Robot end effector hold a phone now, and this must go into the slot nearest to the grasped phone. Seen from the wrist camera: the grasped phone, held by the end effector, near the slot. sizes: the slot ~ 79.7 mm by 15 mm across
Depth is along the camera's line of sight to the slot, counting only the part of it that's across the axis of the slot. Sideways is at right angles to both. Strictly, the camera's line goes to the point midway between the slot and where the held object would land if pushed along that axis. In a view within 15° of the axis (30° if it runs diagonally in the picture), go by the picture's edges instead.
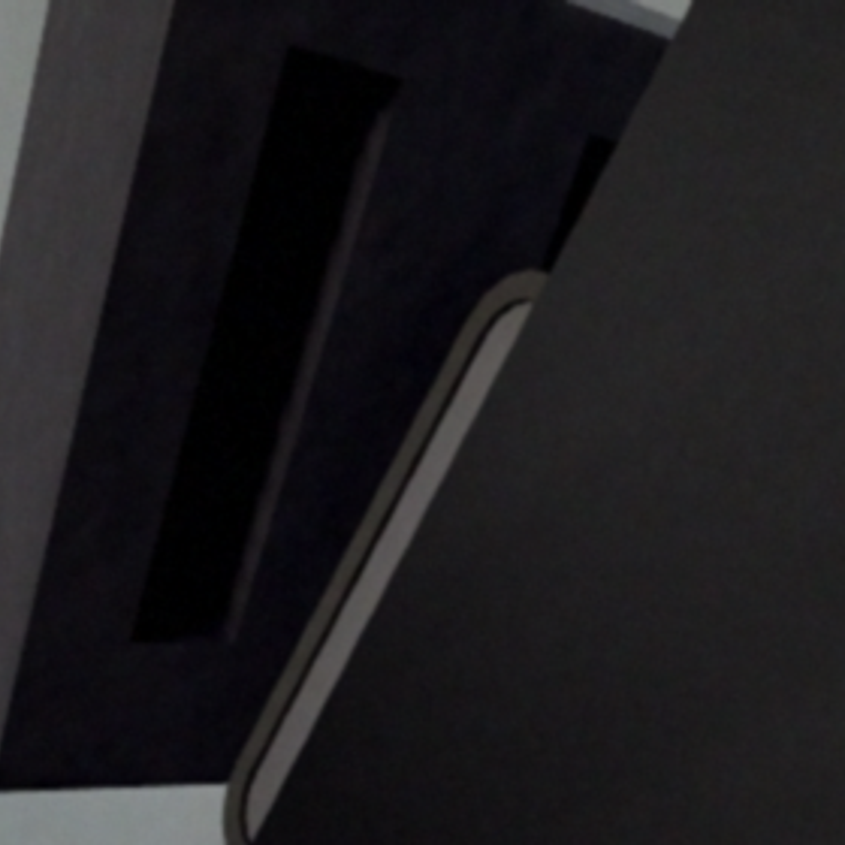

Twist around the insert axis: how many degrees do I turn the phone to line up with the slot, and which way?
14°, counterclockwise
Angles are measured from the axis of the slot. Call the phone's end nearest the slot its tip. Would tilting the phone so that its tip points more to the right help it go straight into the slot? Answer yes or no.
yes
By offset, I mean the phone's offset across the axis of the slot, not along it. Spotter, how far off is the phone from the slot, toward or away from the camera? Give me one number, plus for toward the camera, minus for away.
-6 mm
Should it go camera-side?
Yes.
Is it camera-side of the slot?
No.
